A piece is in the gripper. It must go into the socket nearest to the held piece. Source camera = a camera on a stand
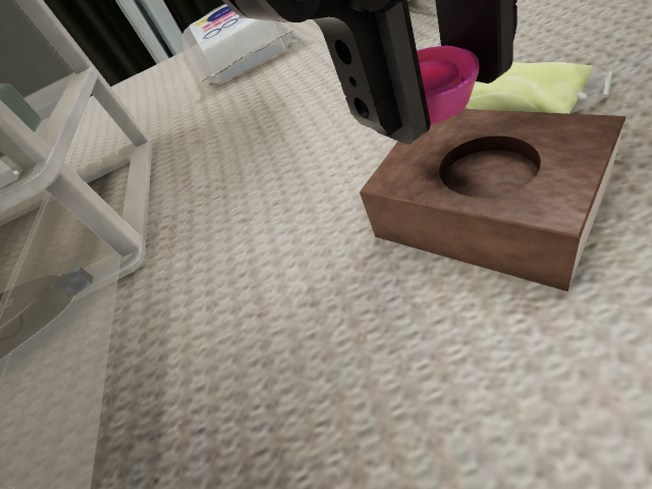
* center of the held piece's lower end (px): x=429, y=101
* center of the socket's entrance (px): x=487, y=164
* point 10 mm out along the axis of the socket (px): x=486, y=141
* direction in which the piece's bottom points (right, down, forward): [0.29, 0.60, 0.75]
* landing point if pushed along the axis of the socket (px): x=438, y=160
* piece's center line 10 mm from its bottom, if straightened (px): x=425, y=72
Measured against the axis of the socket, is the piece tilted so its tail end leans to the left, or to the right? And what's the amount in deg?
3° right
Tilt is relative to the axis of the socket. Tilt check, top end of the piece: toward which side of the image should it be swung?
Left
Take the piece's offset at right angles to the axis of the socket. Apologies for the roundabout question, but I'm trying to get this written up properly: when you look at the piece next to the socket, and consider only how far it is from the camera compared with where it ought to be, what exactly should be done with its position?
Move it closer to the camera
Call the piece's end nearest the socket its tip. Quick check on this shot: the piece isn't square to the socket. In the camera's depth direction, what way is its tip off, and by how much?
Away from the camera, 3°
